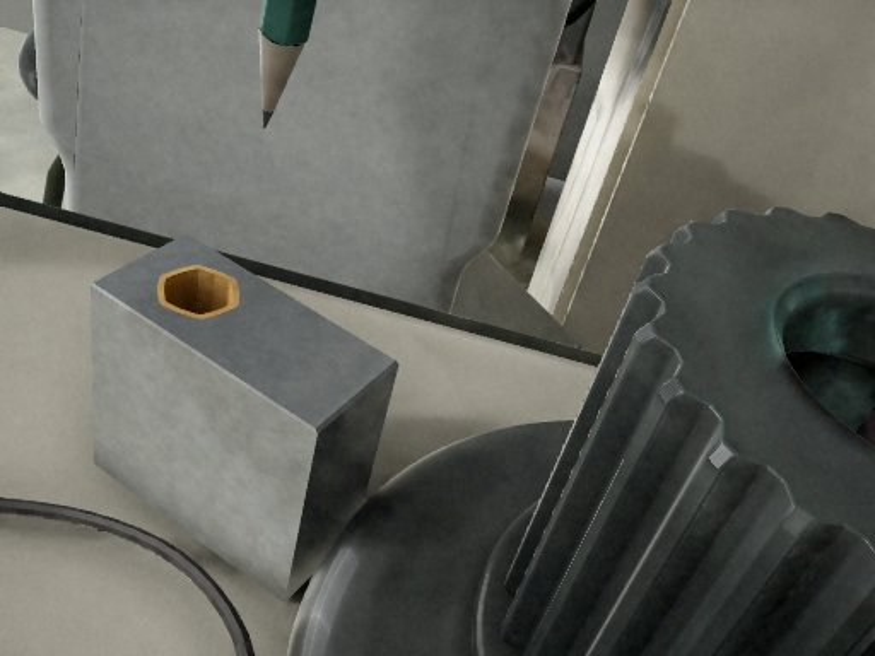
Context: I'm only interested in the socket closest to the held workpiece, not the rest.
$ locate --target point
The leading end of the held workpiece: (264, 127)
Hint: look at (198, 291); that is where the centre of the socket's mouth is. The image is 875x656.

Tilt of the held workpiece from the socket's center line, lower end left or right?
left
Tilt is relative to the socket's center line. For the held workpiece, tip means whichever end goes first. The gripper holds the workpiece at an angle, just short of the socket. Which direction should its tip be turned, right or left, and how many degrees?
Right, 3 degrees
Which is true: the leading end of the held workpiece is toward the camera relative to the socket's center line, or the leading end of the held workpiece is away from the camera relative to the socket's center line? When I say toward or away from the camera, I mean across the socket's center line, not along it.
away
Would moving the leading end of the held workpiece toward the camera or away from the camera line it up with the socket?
toward
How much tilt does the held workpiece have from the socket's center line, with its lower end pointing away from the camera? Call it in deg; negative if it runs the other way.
11
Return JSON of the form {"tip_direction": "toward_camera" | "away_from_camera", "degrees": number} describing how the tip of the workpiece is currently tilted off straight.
{"tip_direction": "away_from_camera", "degrees": 11}
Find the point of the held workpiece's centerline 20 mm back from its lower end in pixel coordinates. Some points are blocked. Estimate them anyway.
(285, 19)
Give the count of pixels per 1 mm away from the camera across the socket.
3.6
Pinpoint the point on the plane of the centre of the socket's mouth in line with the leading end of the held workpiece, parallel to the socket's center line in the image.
(246, 287)
